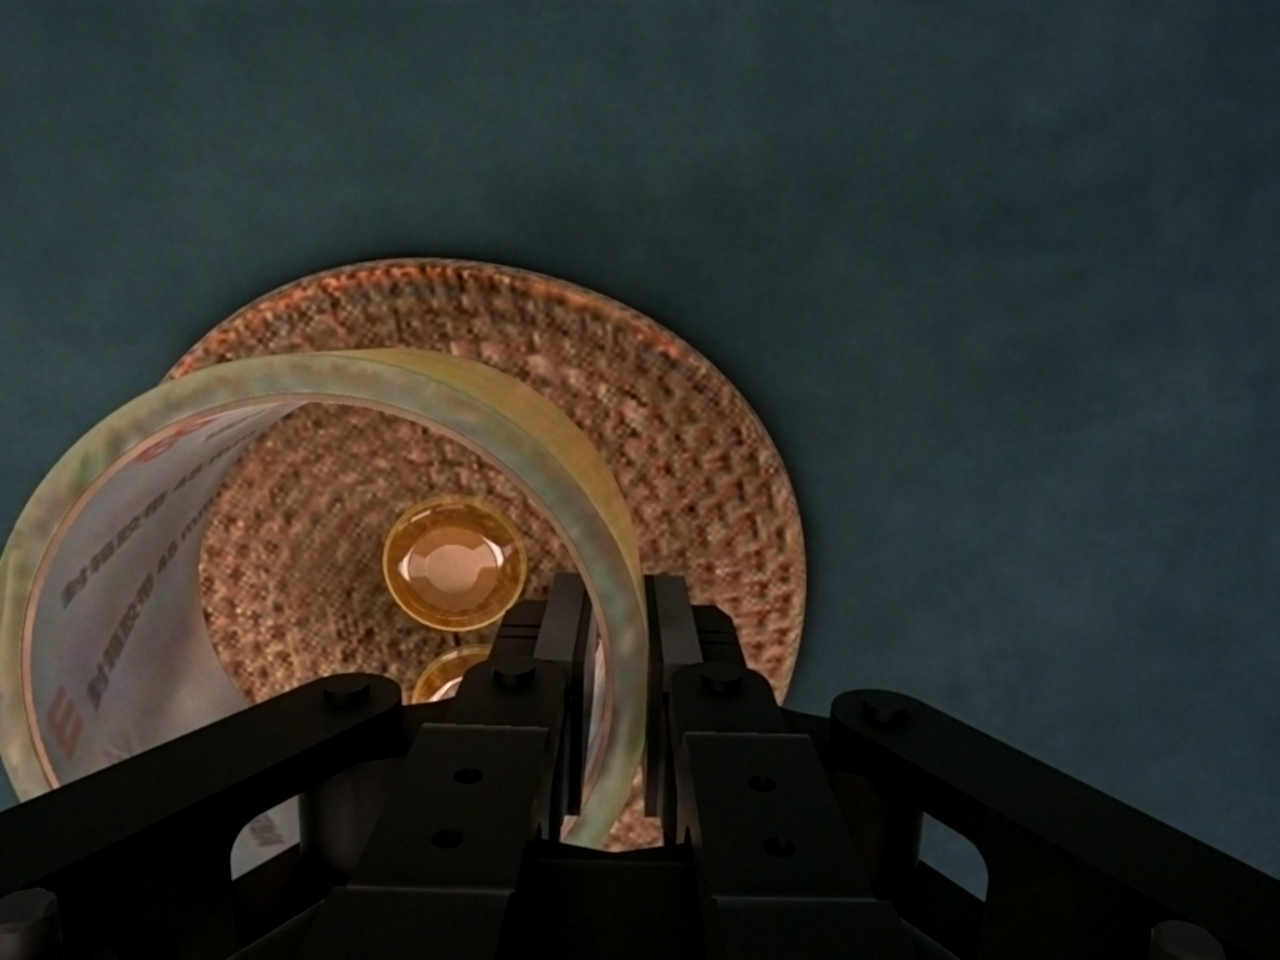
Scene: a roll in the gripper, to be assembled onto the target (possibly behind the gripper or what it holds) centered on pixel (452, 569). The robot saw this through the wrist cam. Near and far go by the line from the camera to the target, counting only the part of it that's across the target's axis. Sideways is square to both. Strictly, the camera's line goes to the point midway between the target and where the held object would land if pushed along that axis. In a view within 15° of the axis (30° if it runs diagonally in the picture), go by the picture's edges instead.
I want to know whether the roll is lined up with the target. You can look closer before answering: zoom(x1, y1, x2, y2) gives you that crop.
zoom(20, 210, 720, 910)
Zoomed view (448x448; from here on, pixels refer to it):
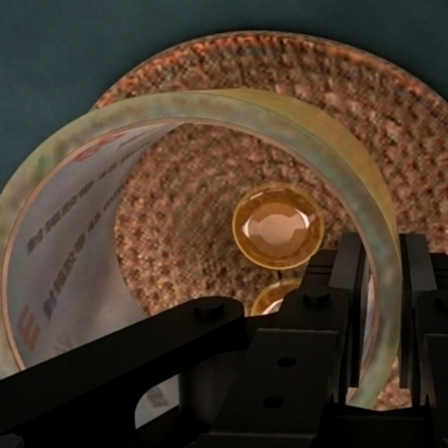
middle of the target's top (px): (276, 230)
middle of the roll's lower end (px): (246, 240)
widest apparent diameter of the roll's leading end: 306 px
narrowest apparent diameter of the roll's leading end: 290 px
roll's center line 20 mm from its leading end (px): (230, 260)
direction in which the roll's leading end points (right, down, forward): [-0.02, -0.15, 0.99]
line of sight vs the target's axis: 21 deg
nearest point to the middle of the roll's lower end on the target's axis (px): (267, 252)
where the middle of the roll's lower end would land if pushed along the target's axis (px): (257, 219)
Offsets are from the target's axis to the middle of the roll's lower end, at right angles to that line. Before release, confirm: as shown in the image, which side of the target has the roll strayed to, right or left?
Left
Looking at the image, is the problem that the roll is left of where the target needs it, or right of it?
It's left of it.
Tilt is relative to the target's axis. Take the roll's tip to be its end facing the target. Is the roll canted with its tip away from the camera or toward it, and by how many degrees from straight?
Tip away from the camera, 5°
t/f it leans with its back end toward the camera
true
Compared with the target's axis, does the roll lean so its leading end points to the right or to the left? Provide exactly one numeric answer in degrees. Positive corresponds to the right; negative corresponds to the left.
4
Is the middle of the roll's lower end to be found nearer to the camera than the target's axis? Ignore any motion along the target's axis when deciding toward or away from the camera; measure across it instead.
yes
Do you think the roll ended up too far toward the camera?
Yes
